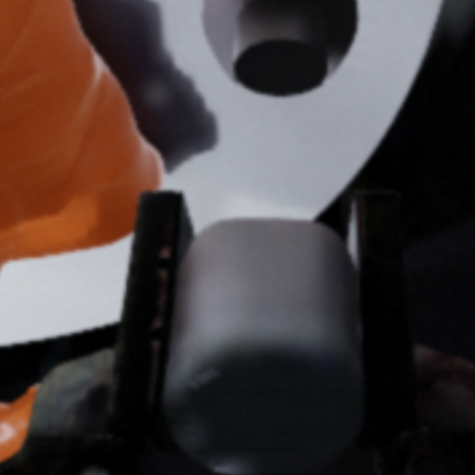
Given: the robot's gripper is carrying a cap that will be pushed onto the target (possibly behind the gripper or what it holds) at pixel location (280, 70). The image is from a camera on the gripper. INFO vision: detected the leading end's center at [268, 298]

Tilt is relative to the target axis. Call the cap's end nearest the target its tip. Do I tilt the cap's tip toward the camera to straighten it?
Yes.
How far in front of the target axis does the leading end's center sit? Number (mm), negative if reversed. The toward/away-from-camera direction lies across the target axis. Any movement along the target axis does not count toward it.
-9
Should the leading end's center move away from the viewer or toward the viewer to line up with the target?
toward
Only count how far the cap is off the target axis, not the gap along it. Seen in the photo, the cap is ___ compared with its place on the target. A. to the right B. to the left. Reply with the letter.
B
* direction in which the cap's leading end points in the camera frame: [-0.02, -0.71, 0.70]
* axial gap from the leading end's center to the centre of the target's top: 42 mm
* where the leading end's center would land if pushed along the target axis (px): [270, 97]
